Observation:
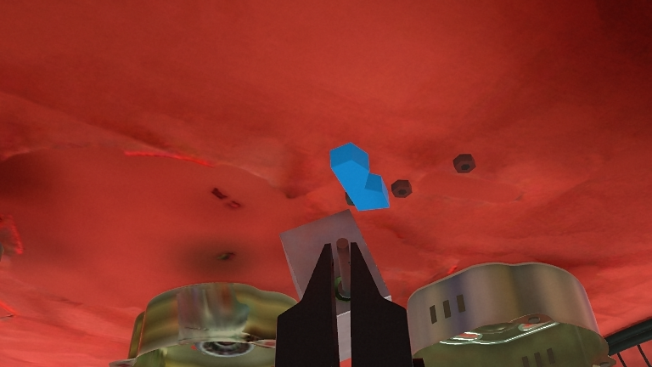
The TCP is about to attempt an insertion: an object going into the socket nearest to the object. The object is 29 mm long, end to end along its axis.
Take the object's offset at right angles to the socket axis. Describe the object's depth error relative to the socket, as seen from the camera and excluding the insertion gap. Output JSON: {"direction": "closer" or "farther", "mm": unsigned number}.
{"direction": "closer", "mm": 2}

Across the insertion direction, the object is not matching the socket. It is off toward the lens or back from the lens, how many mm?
Toward the lens, 2 mm.

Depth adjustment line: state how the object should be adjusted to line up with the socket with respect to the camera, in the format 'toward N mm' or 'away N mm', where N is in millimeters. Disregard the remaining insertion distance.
away 2 mm
